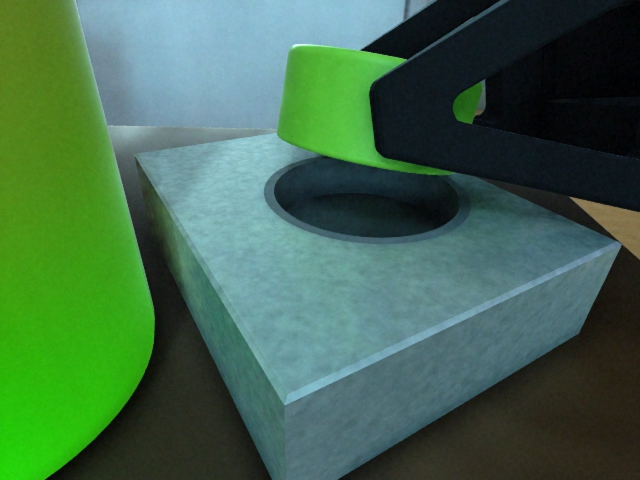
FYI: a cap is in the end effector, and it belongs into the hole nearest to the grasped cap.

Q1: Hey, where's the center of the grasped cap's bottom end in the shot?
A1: [365, 151]
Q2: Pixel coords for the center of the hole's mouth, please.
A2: [365, 189]
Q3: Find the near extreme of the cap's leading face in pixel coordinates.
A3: [367, 166]
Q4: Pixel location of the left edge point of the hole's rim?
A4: [276, 182]
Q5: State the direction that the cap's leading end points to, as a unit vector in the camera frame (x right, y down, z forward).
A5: [-0.18, 0.92, 0.34]
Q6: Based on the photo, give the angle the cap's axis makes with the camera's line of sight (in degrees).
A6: 83
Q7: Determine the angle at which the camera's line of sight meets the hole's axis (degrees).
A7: 65
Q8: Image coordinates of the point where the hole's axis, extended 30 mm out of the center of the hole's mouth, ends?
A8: [377, 71]
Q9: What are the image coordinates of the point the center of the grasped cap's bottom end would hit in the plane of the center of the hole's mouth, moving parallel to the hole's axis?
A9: [363, 183]
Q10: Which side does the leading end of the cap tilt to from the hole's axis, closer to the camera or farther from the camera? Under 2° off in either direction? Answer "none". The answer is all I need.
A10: closer
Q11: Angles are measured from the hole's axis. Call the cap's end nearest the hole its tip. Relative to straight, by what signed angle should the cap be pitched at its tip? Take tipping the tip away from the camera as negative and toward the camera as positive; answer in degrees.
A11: -13°
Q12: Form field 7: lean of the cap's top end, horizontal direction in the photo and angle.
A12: Right, 7°
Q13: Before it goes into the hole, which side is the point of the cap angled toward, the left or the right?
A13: It's angled toward the left.
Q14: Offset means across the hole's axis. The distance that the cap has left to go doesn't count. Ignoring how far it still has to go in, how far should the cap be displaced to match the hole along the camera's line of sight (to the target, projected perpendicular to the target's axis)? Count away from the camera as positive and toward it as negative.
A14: -4.0 mm
